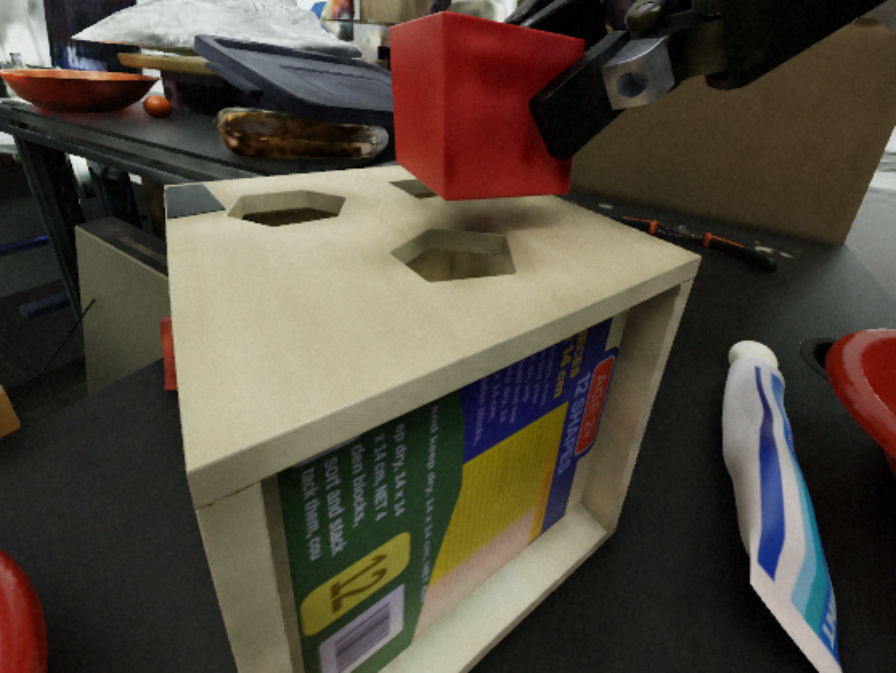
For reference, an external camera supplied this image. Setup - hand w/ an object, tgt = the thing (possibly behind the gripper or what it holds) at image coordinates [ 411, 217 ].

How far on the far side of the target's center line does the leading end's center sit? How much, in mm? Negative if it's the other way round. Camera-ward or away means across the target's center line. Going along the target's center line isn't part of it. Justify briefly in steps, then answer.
Leading end at (478, 178), target at (411, 217)
Gap along the axis ≈ 14.4 mm
Pushed straight on, it lands at (475, 216)
Its miss has a component of 3.9 px away from the camera
Scale that way ≈ 0.98 px/mm
Offset = 3.9 / 0.98 = 4.0 mm
Answer: 4.0
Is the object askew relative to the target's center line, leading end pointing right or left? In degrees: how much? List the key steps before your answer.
Leading end at (478, 178)
30 mm back along its center line: (488, 90)
If it were straight, that would be at (484, 90)
The difference has a component of 4.1 px right
At about 3.01 px/mm, that's 4.1 / 3.01 = 1.4 mm
Its tail end leans asin(1.4 / 30) = 3° that way, so its leading end points left
Answer: Left, 3°
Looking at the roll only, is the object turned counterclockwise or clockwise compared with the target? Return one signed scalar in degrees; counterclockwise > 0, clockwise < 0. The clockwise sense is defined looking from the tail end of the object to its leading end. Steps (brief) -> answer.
Across its leading end, its midline runs from (415, 180) to (531, 177)
Matched to the target, that would run from (419, 182) to (527, 175)
So it's rolled about 7° clockwise
Answer: -7
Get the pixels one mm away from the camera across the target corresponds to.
1.0
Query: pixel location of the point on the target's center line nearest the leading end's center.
(411, 178)
